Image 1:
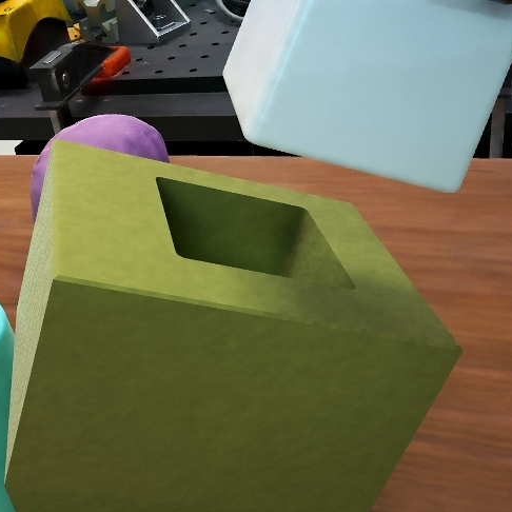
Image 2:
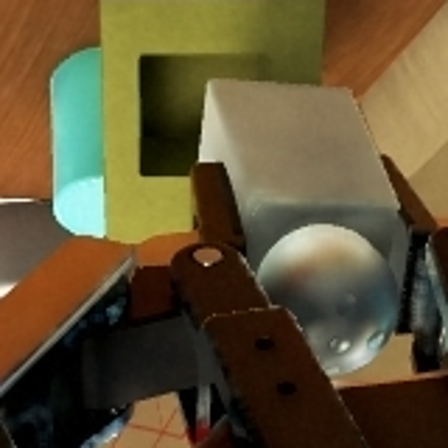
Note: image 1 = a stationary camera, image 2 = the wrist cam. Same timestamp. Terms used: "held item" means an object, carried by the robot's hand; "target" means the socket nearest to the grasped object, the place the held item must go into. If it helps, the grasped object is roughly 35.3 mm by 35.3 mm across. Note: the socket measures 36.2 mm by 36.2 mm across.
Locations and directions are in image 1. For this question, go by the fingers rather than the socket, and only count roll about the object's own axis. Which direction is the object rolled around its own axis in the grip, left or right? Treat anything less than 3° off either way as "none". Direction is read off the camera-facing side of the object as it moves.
left
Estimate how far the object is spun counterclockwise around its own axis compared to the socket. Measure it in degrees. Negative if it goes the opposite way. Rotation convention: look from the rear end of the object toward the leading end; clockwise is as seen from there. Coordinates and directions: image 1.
-5
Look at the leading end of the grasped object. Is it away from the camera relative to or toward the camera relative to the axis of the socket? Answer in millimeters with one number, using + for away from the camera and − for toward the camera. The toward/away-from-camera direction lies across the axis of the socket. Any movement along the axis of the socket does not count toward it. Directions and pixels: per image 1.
-13.1
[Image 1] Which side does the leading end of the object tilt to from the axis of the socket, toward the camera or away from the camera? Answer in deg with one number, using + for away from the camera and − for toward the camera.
1
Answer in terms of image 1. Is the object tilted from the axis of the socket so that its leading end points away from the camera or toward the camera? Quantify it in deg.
1° away
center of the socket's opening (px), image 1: (249, 229)
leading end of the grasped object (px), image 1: (328, 131)
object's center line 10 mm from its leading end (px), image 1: (351, 74)
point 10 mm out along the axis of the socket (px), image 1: (265, 185)
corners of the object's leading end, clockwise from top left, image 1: (219, 75), (393, 122), (459, 198), (242, 143)
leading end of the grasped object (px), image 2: (270, 149)
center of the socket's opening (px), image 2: (204, 117)
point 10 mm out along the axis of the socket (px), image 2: (206, 130)
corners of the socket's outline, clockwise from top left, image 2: (137, 54), (271, 53), (265, 176), (138, 177)
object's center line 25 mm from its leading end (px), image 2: (287, 195)
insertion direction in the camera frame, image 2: [0.05, -0.28, 0.96]
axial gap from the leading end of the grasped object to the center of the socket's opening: 27.2 mm
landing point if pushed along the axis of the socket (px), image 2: (257, 111)
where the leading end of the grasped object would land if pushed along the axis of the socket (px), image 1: (274, 267)
